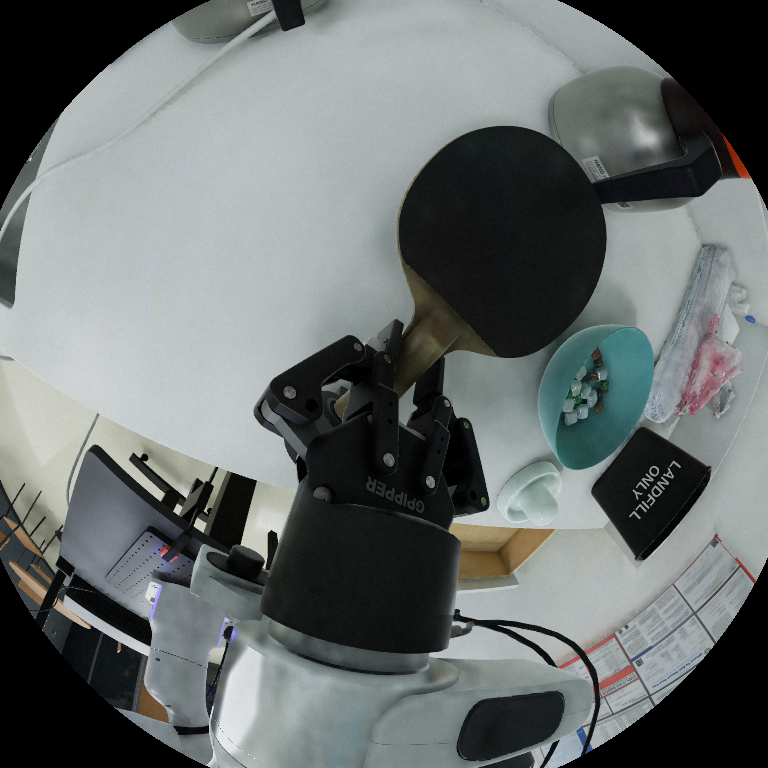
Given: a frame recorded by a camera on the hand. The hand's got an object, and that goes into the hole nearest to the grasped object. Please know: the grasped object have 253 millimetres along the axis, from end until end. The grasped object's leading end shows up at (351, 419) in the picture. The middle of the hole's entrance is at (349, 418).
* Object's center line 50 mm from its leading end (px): (399, 368)
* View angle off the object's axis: 65.4 degrees
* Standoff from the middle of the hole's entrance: 3.6 mm
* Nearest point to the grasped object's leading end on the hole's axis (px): (352, 415)
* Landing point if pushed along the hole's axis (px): (348, 422)

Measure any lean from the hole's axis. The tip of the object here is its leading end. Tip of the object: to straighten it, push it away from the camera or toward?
Toward

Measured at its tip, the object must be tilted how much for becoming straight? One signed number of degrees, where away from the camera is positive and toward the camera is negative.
-3.6°

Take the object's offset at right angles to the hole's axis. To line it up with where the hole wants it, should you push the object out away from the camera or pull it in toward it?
Push out
